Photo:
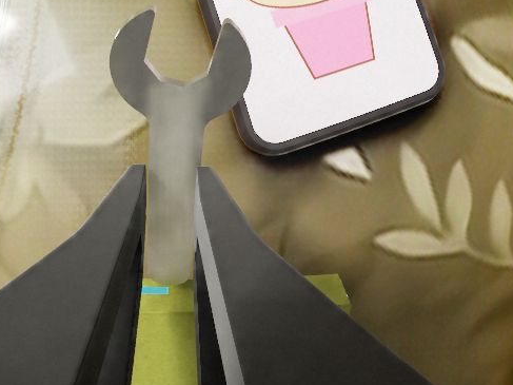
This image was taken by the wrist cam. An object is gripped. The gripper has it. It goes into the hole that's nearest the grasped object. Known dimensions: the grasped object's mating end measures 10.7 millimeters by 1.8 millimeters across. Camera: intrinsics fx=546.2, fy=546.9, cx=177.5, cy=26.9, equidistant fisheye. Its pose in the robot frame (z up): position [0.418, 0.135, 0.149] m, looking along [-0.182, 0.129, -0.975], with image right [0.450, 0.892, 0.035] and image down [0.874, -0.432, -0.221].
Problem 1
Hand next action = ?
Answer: Tilt the object's tail end 16 degrees to the far side, pivoting on its leading end. Turn it 4 degrees counterclockwise, as seen from its tail end. Shift the object 6 mm left and 3 mm to the far side. Then guide it straight in.

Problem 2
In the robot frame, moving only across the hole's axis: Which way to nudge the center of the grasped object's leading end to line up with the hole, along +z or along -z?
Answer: -z

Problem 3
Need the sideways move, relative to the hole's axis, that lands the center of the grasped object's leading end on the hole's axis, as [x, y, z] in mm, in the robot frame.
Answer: [-4.1, -4.9, -2.8]

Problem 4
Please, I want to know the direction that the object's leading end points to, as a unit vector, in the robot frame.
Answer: [0.66, -0.35, -0.66]
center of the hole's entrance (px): (144, 290)
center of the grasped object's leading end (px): (168, 282)
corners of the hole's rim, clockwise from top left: (123, 286), (166, 287), (166, 293), (122, 292)
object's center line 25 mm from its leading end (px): (171, 221)
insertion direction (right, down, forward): [-0.03, 0.97, 0.23]
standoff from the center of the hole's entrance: 6 mm
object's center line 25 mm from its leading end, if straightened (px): (170, 202)
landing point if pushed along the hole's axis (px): (167, 298)
